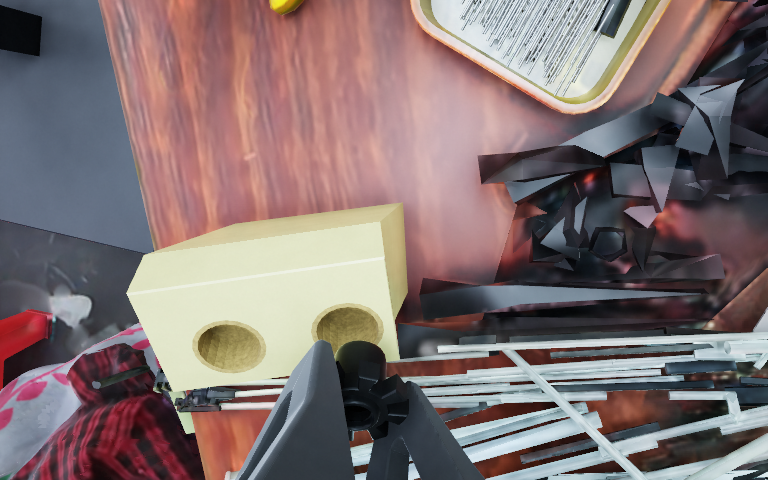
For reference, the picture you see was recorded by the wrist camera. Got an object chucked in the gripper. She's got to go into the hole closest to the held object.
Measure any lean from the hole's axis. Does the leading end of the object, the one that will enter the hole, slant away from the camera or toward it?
toward
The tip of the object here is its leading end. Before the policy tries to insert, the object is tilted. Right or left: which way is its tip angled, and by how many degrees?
Right, 7 degrees
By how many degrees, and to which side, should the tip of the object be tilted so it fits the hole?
7° to the left
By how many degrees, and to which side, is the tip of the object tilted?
7° to the right
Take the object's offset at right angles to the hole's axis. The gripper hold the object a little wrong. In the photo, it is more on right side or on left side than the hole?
Right side
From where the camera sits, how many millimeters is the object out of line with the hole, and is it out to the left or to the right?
3 mm, to the right
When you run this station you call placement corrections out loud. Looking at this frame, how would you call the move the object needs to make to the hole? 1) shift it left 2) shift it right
1
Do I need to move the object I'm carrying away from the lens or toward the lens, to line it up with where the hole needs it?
I need to move it away from the lens.
